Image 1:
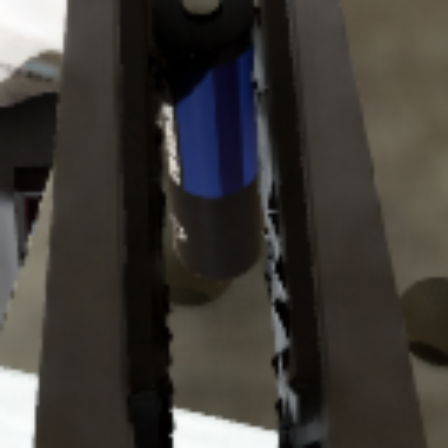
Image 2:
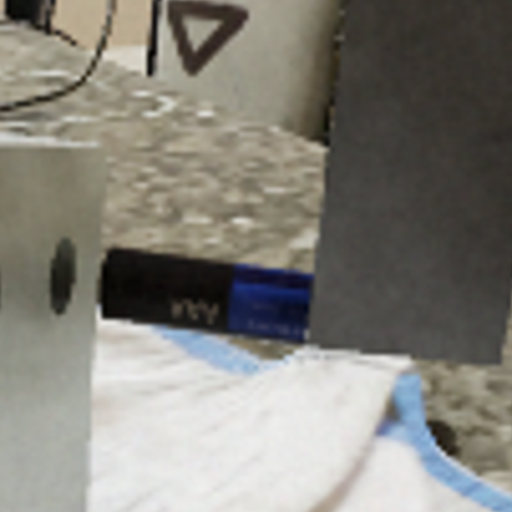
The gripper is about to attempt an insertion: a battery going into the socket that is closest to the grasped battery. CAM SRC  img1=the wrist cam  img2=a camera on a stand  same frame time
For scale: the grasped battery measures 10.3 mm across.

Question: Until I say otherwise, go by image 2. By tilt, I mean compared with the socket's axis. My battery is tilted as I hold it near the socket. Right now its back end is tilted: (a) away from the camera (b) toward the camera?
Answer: a

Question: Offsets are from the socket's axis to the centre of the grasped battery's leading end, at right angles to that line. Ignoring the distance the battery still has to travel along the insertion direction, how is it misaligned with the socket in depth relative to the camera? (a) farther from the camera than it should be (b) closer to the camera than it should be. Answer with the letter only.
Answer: b

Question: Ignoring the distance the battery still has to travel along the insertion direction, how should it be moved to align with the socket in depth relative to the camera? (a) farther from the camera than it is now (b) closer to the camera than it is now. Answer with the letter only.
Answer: a
